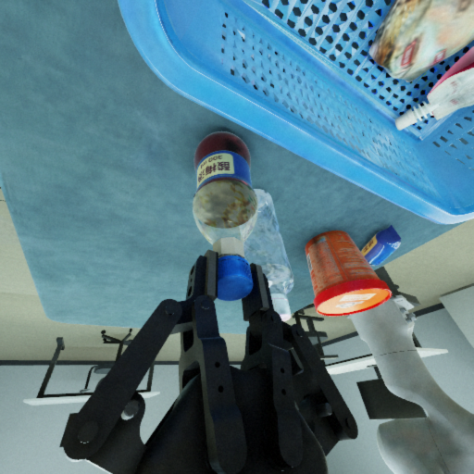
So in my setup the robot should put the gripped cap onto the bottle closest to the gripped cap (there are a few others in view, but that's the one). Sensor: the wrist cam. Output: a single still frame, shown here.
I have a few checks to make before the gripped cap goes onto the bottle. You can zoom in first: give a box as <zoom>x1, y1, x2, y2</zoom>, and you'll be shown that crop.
<zoom>170, 240, 270, 340</zoom>
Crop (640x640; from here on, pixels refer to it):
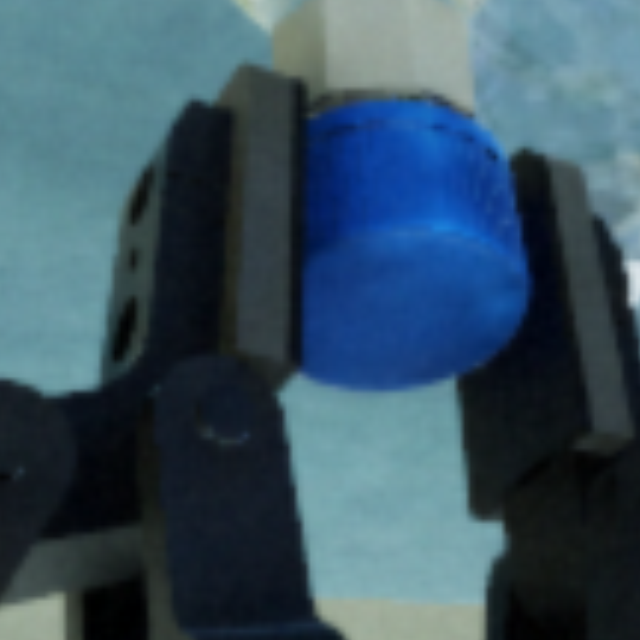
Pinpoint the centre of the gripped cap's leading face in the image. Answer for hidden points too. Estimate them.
(380, 191)
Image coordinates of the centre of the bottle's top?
(376, 143)
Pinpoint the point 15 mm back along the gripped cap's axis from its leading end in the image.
(392, 296)
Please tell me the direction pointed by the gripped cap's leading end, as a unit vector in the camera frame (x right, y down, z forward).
[-0.11, -0.64, 0.76]
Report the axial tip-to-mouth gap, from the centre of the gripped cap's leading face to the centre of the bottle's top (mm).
5.3 mm
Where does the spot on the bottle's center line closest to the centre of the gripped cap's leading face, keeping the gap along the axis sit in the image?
(379, 182)
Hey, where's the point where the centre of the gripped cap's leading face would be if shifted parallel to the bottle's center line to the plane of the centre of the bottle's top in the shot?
(377, 153)
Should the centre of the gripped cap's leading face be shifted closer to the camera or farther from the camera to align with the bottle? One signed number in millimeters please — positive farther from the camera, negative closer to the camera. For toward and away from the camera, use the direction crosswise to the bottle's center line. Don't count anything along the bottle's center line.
-2.1
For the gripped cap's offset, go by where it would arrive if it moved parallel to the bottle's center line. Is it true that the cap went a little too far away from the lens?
Yes
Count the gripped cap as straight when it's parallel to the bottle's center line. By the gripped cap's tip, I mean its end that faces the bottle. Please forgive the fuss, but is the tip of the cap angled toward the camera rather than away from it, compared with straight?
No
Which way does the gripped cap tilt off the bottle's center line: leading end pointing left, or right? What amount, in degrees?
left, 2°
